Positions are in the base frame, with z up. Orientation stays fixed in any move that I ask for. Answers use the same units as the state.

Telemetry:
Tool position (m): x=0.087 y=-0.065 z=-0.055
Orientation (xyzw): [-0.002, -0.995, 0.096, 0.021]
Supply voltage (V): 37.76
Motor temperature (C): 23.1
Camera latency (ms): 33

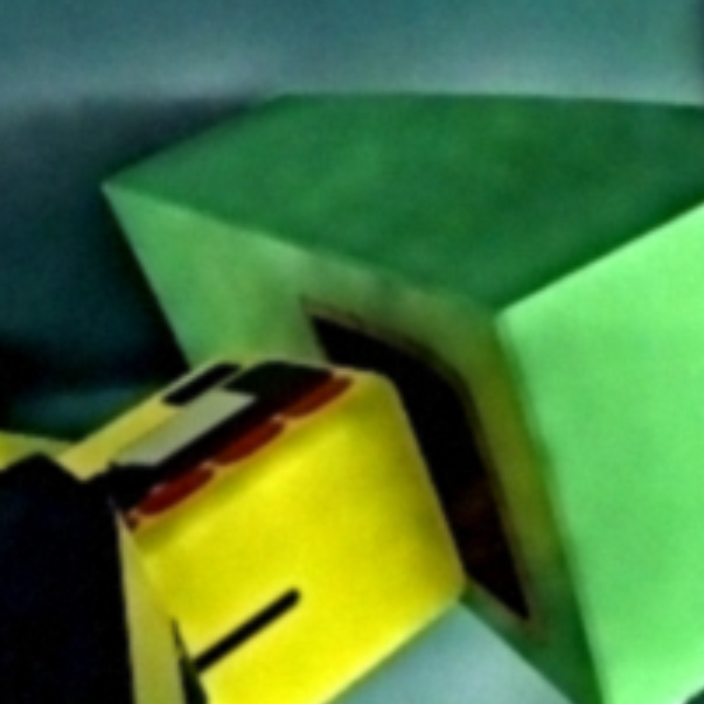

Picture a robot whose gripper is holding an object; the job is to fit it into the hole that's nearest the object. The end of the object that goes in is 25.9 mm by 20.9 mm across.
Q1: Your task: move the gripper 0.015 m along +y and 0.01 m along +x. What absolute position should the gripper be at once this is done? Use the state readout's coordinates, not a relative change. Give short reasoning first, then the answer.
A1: Now at x=0.087 y=-0.065 z=-0.055
Move by x=0.010 y=0.015 z=0.000
x: 0.087 + 0.010 = 0.097
y: -0.065 + 0.015 = -0.050
z: -0.055 + 0.000 = -0.055
Answer: x=0.097 y=-0.050 z=-0.055
